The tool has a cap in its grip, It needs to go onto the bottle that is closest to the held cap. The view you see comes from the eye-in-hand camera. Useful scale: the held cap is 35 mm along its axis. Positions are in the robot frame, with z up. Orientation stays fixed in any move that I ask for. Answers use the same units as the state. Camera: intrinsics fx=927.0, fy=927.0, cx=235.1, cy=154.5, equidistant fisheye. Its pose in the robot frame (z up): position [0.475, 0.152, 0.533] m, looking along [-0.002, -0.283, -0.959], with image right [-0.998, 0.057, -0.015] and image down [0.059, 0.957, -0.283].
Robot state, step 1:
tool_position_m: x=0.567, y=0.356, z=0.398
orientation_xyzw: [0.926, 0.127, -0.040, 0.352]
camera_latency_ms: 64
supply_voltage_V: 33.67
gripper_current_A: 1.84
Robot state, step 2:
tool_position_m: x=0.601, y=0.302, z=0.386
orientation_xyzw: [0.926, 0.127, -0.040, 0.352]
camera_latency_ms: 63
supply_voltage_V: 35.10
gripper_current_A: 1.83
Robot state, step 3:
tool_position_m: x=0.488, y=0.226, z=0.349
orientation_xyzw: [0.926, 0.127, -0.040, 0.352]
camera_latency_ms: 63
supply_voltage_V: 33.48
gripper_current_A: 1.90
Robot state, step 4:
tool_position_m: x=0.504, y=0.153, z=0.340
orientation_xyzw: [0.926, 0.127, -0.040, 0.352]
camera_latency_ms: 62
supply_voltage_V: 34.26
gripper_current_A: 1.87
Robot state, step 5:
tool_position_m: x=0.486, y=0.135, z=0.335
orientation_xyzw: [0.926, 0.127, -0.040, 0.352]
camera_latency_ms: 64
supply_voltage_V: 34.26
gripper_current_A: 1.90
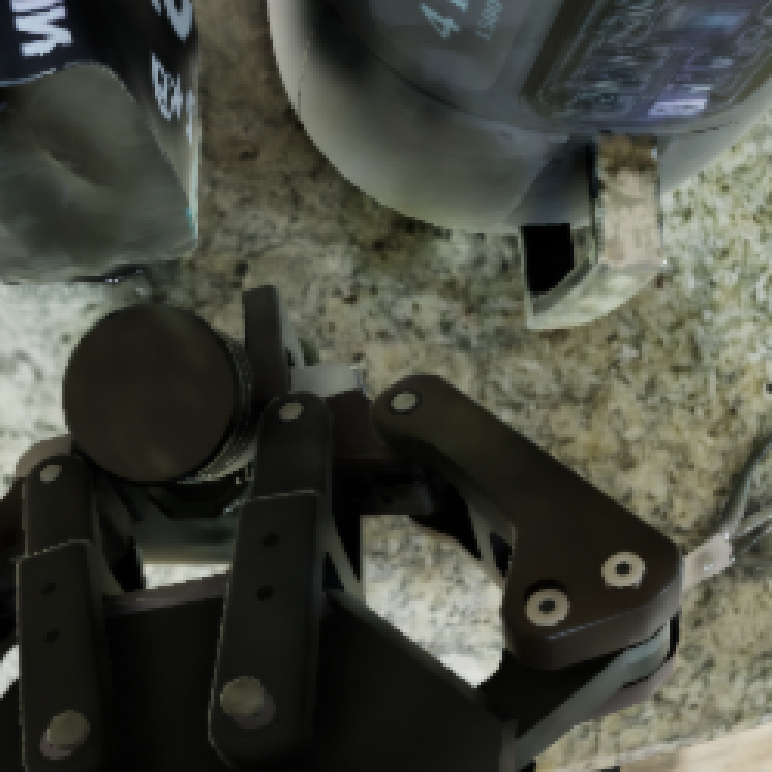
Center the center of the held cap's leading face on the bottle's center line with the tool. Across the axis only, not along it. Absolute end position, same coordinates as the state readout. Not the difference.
x=0.489, y=0.148, z=0.335
